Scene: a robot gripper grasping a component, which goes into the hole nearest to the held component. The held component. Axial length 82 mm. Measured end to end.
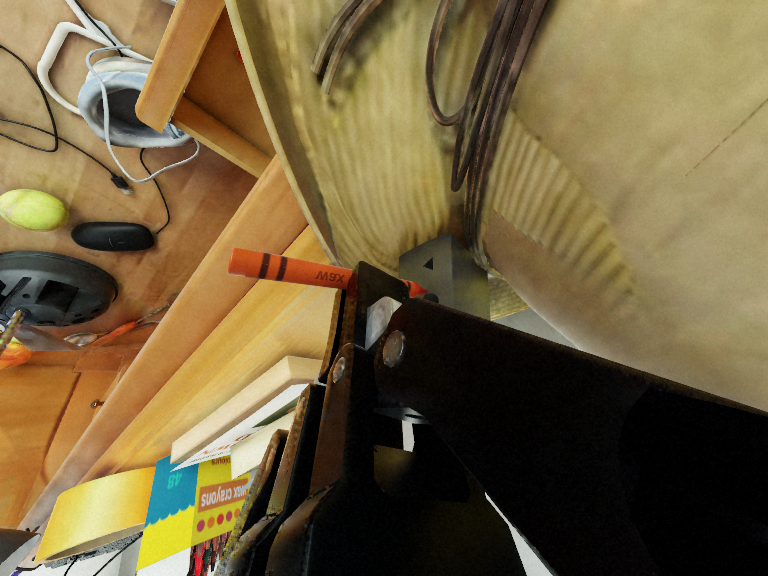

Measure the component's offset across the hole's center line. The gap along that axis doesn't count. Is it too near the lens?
No
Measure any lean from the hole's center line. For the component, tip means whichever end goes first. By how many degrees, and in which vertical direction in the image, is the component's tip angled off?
3.0° up
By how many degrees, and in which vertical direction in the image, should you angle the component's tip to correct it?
3.0° down
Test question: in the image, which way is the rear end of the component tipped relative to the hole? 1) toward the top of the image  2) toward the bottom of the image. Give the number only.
2
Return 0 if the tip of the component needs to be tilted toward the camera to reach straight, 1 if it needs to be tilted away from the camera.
0
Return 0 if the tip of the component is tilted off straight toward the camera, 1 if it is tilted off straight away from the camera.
1
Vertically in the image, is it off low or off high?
High
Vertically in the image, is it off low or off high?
High
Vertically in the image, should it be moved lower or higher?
Lower
